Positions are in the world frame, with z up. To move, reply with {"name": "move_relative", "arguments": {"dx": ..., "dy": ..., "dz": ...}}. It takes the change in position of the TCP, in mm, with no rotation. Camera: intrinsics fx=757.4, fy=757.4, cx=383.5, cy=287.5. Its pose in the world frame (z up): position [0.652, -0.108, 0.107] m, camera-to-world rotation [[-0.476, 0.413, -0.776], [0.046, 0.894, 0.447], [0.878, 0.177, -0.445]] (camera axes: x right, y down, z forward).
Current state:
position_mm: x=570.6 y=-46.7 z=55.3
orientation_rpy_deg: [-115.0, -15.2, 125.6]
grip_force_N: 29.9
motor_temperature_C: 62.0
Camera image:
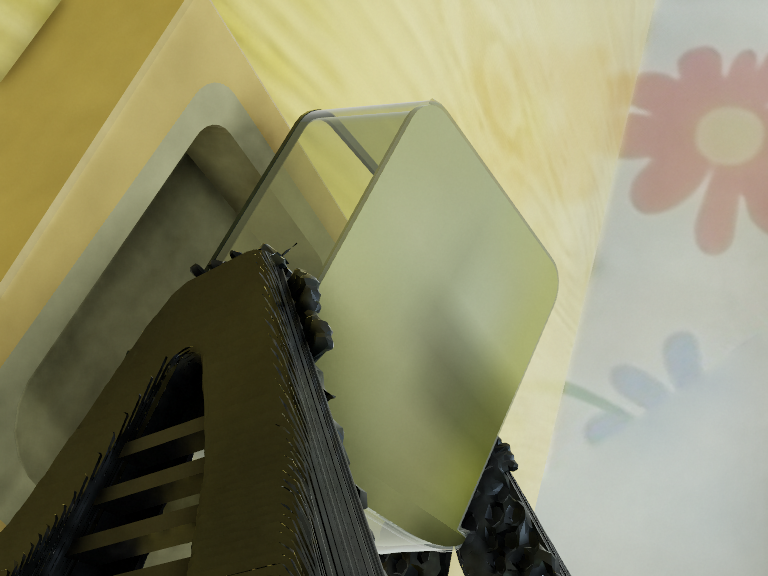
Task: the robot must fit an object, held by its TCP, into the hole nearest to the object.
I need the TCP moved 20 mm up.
{"name": "move_relative", "arguments": {"dx": 0.0, "dy": 0.0, "dz": 20.0}}

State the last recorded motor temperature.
62.0 C
